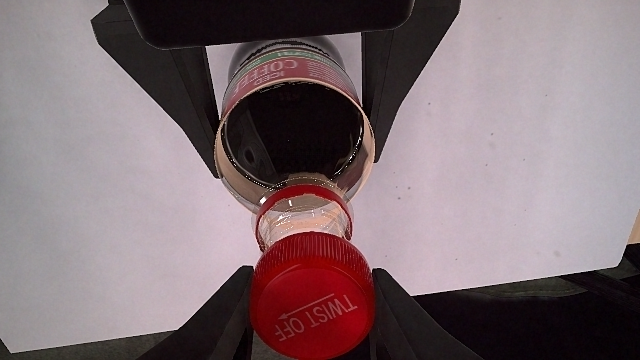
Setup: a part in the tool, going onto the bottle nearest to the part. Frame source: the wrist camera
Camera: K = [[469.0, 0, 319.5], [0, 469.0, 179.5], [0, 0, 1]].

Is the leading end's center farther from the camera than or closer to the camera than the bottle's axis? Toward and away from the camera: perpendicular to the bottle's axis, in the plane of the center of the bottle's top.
closer

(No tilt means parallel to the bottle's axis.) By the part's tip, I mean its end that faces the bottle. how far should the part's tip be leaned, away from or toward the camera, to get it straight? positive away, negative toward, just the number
-10°

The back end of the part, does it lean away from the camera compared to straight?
No

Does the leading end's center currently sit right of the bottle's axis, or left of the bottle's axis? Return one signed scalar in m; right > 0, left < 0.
0.0007

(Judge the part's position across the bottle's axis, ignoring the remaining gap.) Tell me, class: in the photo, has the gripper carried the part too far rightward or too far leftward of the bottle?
It has carried it too far rightward.

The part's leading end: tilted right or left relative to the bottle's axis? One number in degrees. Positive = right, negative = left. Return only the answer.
4

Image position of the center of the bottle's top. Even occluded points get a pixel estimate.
(307, 257)

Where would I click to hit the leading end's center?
(312, 282)

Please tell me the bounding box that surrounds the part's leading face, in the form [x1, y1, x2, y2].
[253, 230, 371, 329]

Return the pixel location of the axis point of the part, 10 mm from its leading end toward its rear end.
(312, 308)

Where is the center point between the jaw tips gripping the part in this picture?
(312, 286)

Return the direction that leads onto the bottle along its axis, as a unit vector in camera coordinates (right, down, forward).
[-0.10, -0.54, 0.84]

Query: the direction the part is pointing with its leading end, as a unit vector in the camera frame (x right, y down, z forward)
[-0.01, -0.39, 0.92]

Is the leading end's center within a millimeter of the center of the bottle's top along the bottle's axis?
no

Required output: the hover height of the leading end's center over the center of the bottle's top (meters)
0.0167 m

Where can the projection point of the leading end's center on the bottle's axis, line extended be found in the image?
(312, 301)

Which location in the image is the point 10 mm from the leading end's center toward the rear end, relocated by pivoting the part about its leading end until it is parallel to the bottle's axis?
(316, 313)

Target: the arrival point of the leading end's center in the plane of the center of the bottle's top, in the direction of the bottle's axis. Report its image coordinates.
(307, 239)
